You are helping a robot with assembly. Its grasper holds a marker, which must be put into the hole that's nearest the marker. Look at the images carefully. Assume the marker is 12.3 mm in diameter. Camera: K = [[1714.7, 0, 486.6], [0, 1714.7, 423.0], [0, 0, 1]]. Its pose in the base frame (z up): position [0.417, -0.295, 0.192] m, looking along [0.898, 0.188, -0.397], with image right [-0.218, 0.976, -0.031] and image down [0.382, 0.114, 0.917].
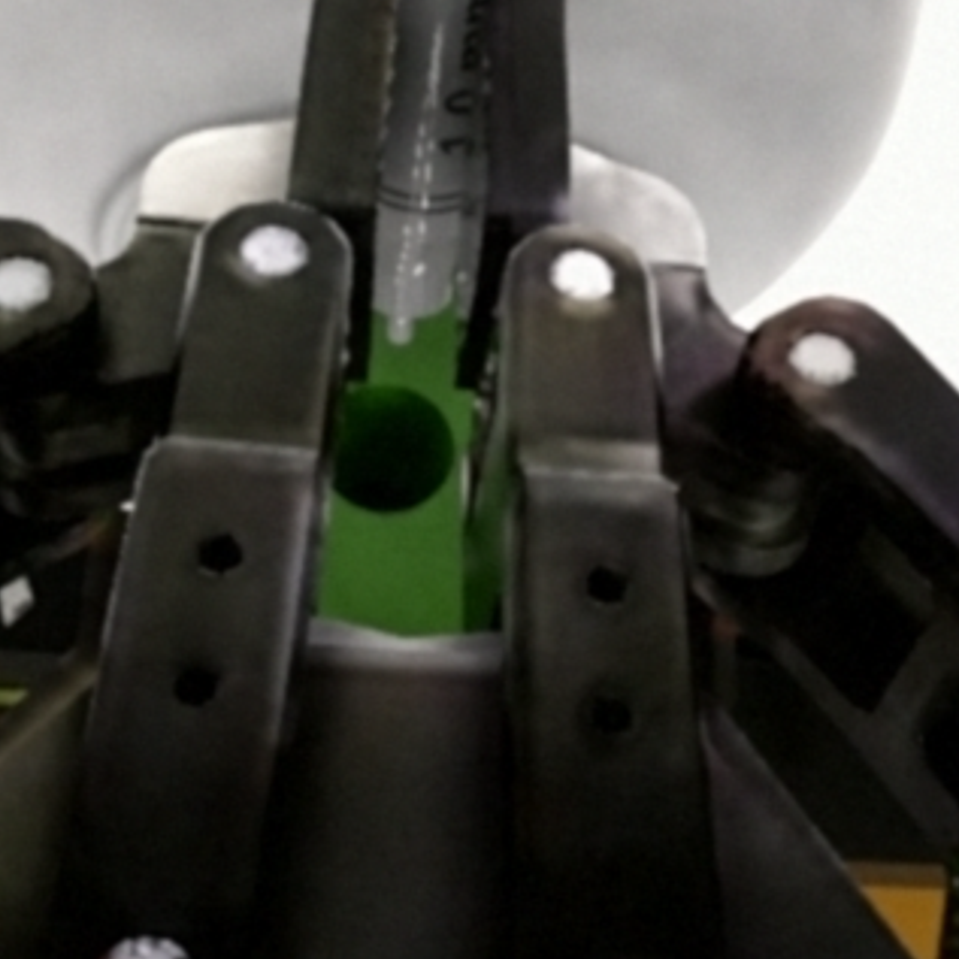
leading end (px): x=398, y=341
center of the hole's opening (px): x=385, y=447
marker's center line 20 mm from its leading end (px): x=418, y=182
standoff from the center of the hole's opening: 30.0 mm
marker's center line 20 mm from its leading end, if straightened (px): x=409, y=252
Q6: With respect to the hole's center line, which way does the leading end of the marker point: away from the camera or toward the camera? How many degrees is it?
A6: toward, 28°
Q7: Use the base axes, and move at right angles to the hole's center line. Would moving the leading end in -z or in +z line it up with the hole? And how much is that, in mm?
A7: +z, 0.1 mm
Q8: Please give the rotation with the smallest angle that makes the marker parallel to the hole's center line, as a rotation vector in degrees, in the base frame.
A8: [-3, 28, 2]
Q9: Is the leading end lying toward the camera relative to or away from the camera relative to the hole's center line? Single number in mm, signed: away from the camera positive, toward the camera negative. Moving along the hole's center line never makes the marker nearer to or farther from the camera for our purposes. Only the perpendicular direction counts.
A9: 0.1
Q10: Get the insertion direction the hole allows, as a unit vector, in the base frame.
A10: [0.99, 0.12, 0.00]
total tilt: 28°
